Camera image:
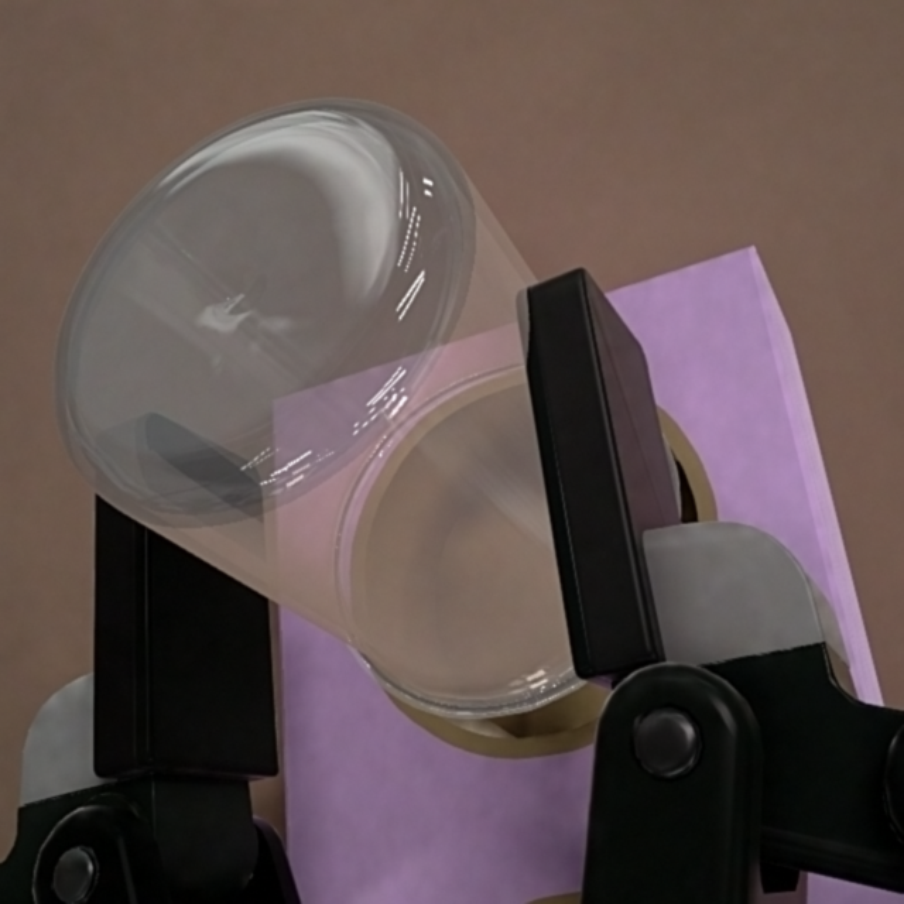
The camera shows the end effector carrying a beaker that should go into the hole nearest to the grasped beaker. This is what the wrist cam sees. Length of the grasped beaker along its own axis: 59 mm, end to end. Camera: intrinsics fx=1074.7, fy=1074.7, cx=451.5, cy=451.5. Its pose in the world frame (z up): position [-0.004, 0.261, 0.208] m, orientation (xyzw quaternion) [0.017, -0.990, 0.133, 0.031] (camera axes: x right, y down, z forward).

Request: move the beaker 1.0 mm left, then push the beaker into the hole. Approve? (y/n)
No. Swing the beaker's rear end 8° toward the bottom of the picture, pivoting on its leading end. Then make that move, and push it straight in.
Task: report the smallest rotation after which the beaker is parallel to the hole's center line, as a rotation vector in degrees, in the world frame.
[-7, -1, 4]
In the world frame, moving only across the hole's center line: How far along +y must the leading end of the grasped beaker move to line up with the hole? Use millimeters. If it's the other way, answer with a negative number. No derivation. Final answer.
+0.2
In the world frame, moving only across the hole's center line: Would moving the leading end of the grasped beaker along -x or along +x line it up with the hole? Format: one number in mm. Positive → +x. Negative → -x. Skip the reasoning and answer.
+0.9
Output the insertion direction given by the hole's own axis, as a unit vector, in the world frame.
[-0.50, 0.07, -0.87]
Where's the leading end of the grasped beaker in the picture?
[497, 526]
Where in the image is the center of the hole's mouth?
[522, 548]
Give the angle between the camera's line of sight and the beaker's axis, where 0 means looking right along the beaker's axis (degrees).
34°
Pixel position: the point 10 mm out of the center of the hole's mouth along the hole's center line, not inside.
[493, 530]
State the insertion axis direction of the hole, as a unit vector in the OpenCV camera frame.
[0.44, 0.31, 0.84]
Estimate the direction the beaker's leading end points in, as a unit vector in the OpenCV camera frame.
[0.44, 0.44, 0.78]
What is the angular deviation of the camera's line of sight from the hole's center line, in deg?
26°
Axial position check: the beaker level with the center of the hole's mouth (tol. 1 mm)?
no
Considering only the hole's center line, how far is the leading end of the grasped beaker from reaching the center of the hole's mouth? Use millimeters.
10.9 mm
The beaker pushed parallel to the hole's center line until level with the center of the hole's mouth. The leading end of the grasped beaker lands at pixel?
[529, 546]
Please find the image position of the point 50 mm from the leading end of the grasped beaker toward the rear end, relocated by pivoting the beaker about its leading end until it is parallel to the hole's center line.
[279, 388]
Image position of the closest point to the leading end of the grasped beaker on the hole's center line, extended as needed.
[490, 528]
